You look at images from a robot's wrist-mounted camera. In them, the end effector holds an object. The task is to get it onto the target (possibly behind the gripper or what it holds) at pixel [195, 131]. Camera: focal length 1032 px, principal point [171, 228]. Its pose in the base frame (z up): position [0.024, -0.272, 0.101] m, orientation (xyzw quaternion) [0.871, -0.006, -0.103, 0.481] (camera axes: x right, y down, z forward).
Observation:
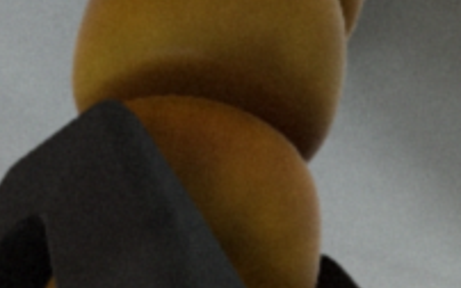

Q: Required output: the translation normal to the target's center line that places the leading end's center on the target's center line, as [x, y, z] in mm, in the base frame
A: [0.6, 5.4, 0.0]
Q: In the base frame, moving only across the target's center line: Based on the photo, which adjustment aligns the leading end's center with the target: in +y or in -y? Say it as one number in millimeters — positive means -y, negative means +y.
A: -5
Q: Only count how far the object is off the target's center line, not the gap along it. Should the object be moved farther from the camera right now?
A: No
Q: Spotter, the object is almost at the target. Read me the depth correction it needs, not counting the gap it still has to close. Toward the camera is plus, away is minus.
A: +5 mm
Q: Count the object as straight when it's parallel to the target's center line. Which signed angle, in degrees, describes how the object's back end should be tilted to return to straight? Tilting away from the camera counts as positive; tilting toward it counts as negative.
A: +4°
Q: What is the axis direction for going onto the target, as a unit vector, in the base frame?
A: [0.00, 0.00, -1.00]
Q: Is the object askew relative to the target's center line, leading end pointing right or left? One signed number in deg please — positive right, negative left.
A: 1
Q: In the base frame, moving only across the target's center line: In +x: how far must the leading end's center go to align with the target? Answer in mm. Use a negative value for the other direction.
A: 1
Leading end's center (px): [192, 170]
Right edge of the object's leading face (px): [311, 196]
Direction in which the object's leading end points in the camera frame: [0.18, -0.80, 0.57]
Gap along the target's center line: 1 mm
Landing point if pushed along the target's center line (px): [194, 162]
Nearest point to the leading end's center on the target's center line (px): [193, 140]
